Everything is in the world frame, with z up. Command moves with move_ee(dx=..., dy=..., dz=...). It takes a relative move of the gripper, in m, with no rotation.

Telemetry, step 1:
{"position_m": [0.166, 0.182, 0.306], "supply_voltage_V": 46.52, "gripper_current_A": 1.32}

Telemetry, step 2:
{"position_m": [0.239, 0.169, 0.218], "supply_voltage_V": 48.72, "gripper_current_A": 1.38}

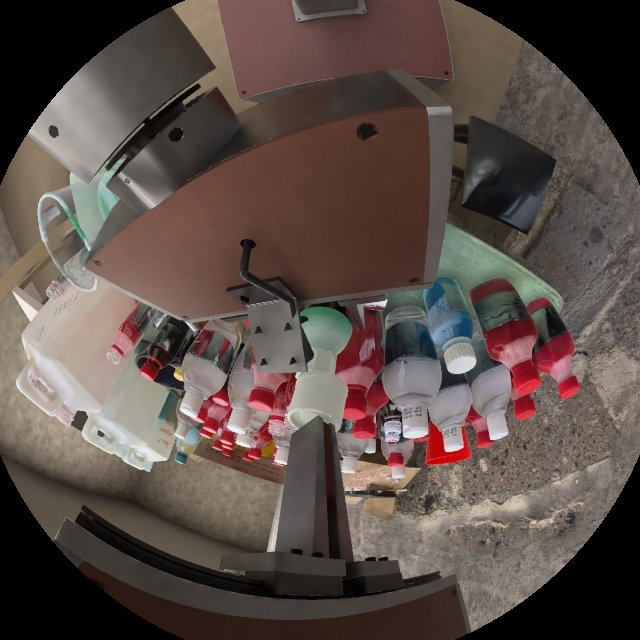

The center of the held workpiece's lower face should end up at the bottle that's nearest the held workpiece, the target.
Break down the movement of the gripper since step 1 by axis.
[0.073, -0.013, -0.088]
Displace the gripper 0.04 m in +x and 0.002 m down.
move_ee(dx=0.040, dy=0.000, dz=-0.002)
